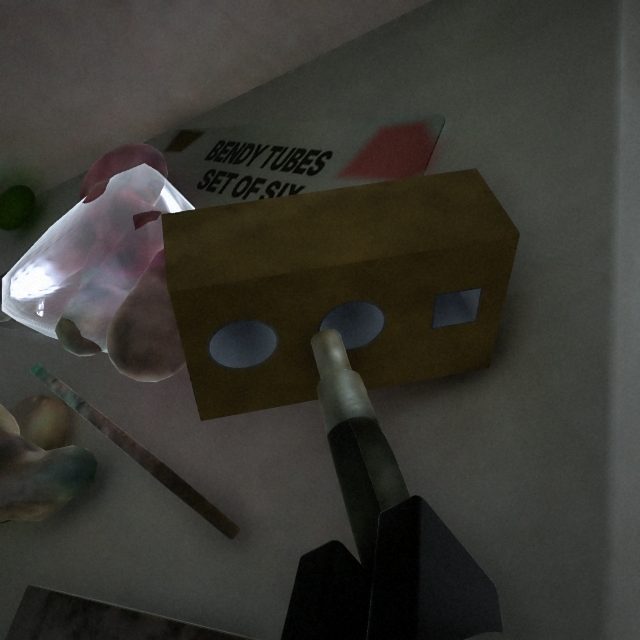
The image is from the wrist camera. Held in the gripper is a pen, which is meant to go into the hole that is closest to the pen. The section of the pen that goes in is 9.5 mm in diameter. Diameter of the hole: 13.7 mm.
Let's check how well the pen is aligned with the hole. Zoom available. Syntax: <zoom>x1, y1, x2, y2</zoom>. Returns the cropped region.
<zoom>220, 270, 430, 480</zoom>
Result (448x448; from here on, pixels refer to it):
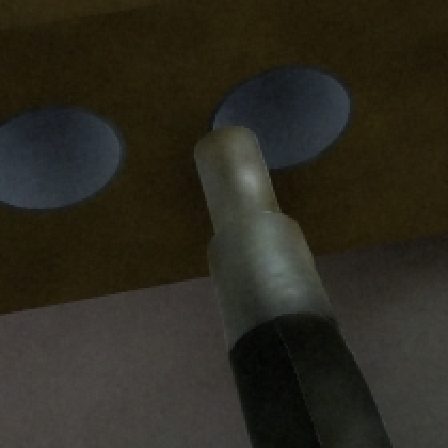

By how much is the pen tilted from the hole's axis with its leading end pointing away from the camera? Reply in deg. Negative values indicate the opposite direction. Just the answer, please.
-4

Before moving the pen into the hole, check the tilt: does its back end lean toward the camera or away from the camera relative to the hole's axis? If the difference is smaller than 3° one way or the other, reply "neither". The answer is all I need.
away

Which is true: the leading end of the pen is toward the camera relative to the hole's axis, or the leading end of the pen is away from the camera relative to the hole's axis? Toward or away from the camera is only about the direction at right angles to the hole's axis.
toward

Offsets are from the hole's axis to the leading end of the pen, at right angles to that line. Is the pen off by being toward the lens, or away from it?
Toward the lens, 4 mm.

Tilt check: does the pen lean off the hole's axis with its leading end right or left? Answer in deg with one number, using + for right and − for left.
-1

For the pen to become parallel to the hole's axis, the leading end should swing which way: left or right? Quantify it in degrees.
1° right
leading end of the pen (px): (224, 145)
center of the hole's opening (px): (281, 120)
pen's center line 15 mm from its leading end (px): (266, 274)
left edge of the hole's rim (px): (214, 142)
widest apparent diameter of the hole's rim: 140 px
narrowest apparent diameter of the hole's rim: 94 px
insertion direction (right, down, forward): [-0.21, -0.69, 0.69]
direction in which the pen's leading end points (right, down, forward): [-0.23, -0.73, 0.64]
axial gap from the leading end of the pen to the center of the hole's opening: 4 mm
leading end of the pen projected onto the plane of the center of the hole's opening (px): (214, 112)
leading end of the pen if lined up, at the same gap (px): (292, 153)
